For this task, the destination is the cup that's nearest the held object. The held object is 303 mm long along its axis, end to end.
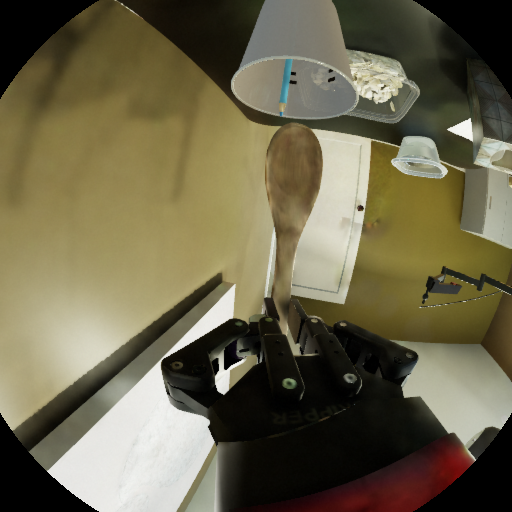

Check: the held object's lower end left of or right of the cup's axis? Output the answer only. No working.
right
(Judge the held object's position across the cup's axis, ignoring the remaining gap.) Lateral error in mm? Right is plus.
5 mm
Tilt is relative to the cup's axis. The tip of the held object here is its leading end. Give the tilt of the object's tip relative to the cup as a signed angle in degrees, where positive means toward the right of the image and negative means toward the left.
-2.2°
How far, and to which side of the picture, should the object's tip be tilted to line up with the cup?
2.2° to the right
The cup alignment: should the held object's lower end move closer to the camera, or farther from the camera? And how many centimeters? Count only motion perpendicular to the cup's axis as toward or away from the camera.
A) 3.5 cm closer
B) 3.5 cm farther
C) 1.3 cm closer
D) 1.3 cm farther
C
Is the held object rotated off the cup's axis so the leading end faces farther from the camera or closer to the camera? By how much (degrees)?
7.4° farther
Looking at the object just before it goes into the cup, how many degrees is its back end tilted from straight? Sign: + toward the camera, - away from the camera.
+7.4°
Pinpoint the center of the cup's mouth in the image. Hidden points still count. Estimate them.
(294, 95)
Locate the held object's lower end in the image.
(298, 124)
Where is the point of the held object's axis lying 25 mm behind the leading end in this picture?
(296, 151)
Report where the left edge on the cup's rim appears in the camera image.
(234, 92)
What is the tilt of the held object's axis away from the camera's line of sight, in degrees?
60.7
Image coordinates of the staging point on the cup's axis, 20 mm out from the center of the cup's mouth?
(292, 116)
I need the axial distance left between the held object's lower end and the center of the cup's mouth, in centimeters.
2.1
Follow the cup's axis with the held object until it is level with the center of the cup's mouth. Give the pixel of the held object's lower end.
(299, 103)
